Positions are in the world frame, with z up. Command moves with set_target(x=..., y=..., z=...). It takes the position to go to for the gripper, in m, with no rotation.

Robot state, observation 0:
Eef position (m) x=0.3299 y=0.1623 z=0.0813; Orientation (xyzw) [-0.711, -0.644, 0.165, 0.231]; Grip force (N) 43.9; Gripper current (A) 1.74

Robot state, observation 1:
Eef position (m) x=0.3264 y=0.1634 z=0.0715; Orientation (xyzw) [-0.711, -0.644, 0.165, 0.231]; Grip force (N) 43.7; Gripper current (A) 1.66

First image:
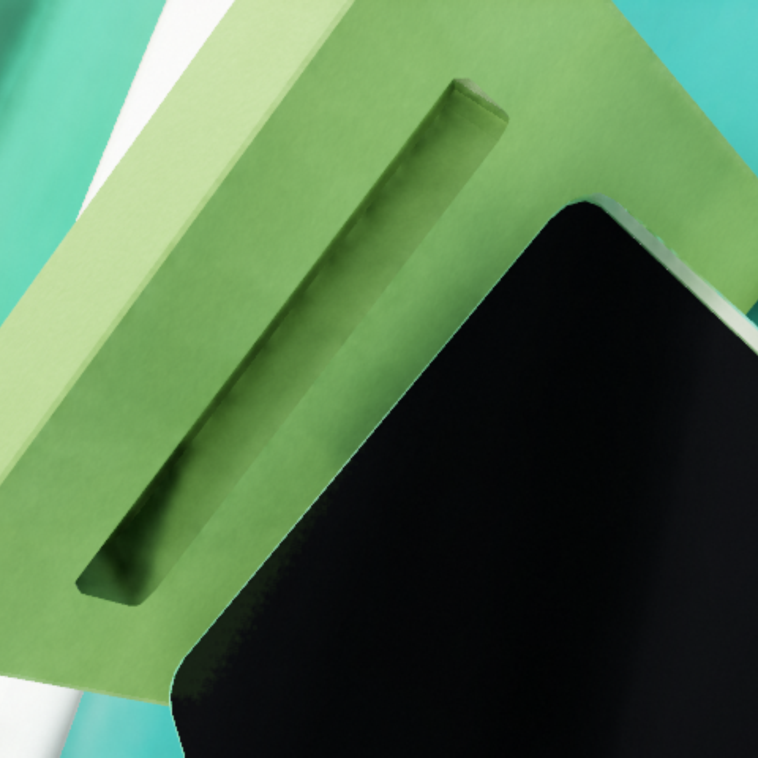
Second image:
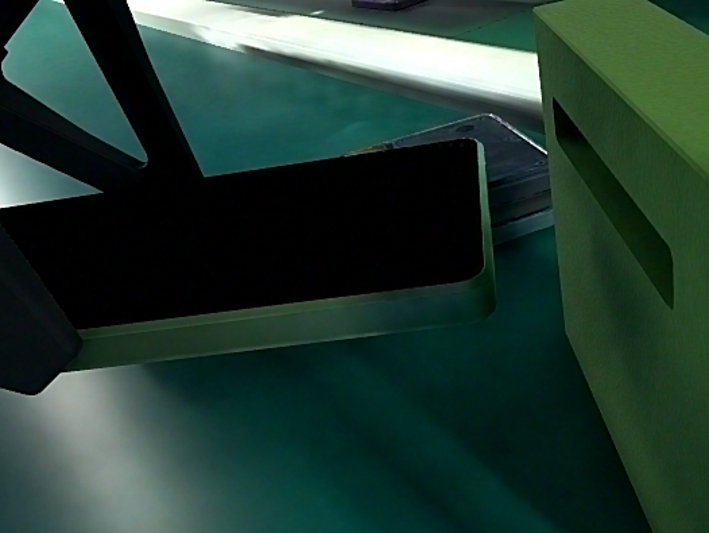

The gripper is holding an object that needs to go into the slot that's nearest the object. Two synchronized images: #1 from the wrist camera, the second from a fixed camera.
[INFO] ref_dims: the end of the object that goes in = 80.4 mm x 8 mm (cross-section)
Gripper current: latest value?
1.66 A

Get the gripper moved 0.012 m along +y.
set_target(x=0.3264, y=0.1754, z=0.0715)

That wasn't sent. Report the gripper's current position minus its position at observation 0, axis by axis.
x=-0.0035 y=0.0011 z=-0.0098
